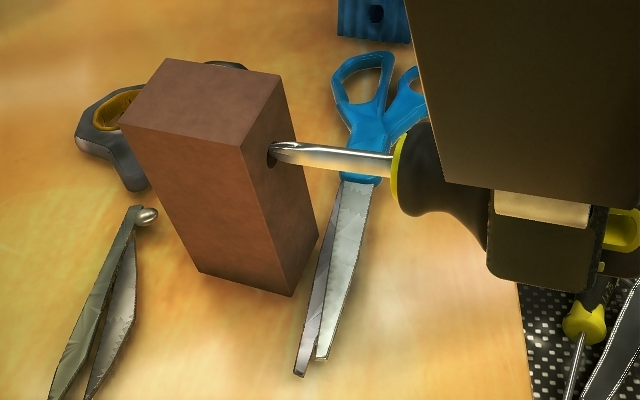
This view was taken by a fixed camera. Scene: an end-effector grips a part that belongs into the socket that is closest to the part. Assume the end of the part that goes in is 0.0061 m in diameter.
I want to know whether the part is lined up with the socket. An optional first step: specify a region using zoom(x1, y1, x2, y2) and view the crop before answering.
zoom(220, 70, 400, 250)
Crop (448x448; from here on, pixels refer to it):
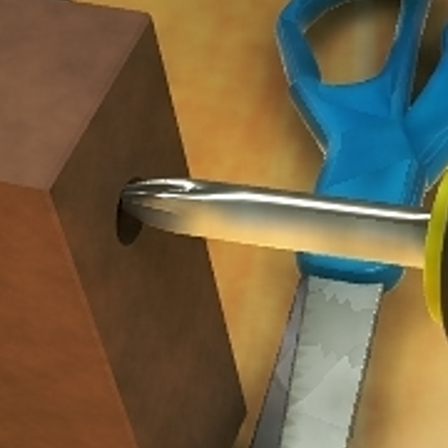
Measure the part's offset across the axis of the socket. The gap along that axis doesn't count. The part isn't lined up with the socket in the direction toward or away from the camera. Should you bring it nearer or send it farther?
Farther
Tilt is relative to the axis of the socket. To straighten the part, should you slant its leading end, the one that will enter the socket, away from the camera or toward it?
toward
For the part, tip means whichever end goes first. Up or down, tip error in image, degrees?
Down 3°
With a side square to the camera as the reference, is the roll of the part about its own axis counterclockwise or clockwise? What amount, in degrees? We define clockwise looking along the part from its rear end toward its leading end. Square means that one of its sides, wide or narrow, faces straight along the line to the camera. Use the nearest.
Counterclockwise, 35 deg
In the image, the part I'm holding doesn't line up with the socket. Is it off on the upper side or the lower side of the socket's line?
upper
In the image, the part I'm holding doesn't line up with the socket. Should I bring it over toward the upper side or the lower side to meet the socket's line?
lower
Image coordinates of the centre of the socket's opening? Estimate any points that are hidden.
(131, 211)
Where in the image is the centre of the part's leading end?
(124, 197)
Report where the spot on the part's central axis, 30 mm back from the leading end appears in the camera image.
(385, 234)
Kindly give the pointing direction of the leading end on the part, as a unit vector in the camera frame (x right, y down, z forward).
[-0.91, -0.16, 0.38]
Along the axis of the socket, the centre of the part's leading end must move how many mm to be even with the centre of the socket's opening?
0.9 mm
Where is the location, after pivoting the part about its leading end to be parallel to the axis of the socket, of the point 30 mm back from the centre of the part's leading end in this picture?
(387, 249)
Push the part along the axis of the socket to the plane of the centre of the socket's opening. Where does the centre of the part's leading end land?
(117, 195)
